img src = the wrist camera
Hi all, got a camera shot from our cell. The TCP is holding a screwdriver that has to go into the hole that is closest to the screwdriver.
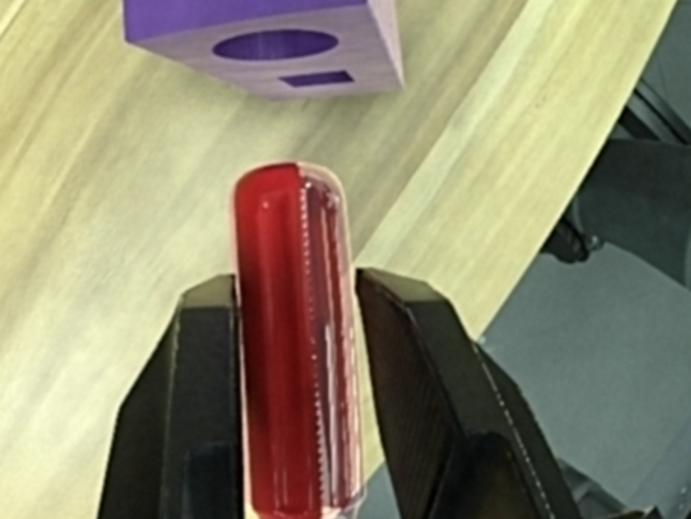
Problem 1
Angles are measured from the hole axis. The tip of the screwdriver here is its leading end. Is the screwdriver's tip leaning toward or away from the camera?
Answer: It's leaning away from the camera.

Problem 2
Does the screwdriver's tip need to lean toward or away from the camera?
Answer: It needs to lean toward the camera.
